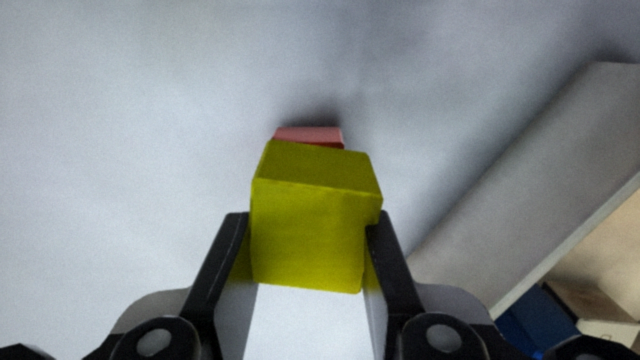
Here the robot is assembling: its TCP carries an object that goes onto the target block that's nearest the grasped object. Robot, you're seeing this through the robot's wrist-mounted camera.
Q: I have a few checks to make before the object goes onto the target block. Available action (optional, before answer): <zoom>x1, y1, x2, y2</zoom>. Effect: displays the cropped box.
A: <zoom>220, 50, 420, 250</zoom>
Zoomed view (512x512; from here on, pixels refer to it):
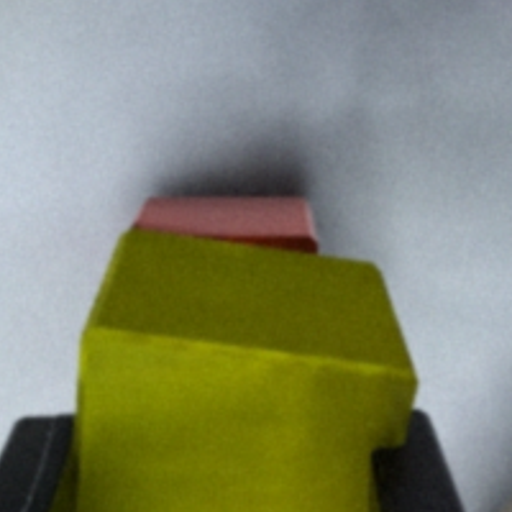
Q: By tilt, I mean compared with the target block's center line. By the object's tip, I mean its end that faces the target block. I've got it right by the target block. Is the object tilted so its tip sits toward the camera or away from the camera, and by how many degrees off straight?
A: Tip toward the camera, 5°
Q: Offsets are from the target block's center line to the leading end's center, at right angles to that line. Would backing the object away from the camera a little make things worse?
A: No
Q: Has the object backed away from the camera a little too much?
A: No
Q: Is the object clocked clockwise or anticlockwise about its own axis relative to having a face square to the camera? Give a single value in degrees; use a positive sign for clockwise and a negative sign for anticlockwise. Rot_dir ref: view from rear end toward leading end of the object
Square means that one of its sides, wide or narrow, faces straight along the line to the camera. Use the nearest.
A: 6
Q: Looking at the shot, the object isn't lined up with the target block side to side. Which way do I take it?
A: Left
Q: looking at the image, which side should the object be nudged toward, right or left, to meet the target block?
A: left
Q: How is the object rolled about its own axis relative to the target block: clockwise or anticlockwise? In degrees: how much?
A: Clockwise, 9°
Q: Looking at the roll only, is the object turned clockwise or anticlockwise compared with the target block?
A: Clockwise
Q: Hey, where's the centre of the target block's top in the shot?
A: [220, 330]
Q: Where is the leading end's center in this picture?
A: [236, 358]
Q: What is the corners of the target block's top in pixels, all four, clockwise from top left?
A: [118, 236], [319, 236], [315, 416], [128, 416]
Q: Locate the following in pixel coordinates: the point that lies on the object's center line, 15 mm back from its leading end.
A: [233, 423]
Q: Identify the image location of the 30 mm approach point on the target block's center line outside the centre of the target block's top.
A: [210, 415]
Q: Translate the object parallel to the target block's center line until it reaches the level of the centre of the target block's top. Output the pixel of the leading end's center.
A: [241, 285]
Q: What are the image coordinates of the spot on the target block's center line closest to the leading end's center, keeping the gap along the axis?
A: [210, 412]
